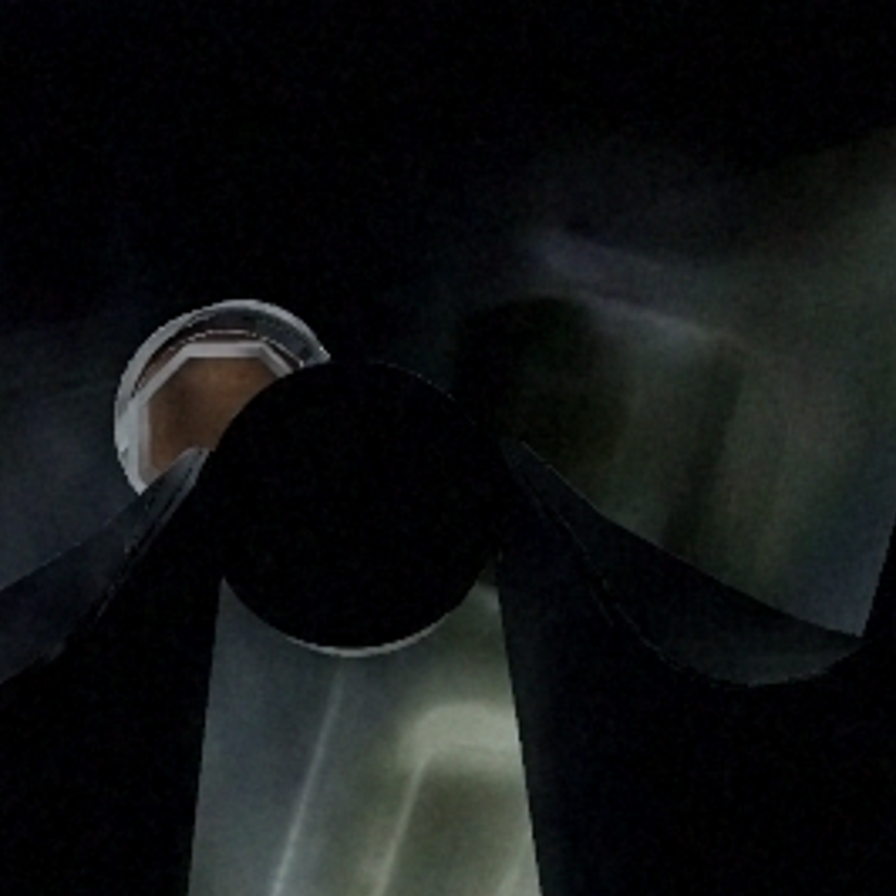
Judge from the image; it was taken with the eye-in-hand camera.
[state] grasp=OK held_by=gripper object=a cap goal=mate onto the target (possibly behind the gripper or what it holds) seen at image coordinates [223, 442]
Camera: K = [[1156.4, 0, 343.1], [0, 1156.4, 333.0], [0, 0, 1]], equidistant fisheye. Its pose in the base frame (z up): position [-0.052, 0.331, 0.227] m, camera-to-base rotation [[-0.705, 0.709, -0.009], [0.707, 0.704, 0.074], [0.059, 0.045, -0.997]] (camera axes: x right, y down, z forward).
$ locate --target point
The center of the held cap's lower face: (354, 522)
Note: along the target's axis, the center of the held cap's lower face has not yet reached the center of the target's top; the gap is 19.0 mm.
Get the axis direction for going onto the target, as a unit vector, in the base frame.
[0.00, 0.00, -1.00]
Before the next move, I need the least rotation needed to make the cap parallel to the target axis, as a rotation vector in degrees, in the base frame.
[-18, 11, 0]
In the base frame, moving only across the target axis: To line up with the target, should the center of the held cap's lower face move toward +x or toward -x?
+x
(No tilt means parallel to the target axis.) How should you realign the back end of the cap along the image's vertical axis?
Tilt it down
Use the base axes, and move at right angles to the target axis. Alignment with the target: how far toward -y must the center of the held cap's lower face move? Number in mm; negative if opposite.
19
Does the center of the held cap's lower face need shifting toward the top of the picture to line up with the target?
Yes
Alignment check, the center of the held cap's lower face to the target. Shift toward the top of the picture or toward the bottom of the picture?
Up
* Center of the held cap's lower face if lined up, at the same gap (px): (217, 461)
